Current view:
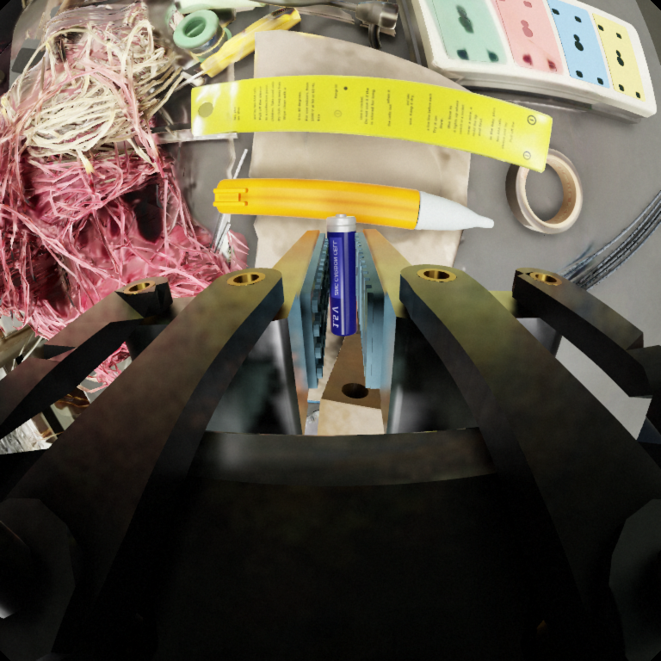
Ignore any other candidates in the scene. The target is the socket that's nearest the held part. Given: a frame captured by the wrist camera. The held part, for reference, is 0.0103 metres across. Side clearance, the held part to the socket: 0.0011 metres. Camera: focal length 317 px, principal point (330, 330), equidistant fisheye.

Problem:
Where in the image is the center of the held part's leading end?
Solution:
(344, 331)
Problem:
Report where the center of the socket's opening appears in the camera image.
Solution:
(355, 390)
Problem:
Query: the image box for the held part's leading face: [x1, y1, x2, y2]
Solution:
[330, 326, 357, 336]
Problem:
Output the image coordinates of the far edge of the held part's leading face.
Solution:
(345, 326)
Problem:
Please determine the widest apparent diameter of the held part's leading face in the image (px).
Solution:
27 px
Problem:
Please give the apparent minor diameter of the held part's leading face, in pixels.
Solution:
11 px
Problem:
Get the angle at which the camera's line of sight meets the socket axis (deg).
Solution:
56 degrees
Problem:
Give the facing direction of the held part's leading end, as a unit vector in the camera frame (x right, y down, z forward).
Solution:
[0.04, 0.92, 0.40]
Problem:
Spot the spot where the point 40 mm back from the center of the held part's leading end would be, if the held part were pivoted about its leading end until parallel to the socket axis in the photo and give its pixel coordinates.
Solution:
(355, 227)
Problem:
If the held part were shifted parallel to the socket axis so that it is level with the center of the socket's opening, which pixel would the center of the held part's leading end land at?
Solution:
(336, 399)
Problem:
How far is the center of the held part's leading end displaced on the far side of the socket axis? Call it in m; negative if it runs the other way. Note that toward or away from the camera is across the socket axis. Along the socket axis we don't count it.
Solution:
-0.0086
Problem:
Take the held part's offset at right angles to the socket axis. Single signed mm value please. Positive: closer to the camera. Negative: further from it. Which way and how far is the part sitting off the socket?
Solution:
8.6
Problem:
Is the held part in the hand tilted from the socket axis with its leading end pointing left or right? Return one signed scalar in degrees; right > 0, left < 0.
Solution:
7
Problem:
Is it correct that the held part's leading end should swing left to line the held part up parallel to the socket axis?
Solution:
yes
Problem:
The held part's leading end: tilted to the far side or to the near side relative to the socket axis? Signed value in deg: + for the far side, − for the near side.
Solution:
1
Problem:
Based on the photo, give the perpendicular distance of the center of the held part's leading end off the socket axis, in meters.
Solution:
0.0116 m
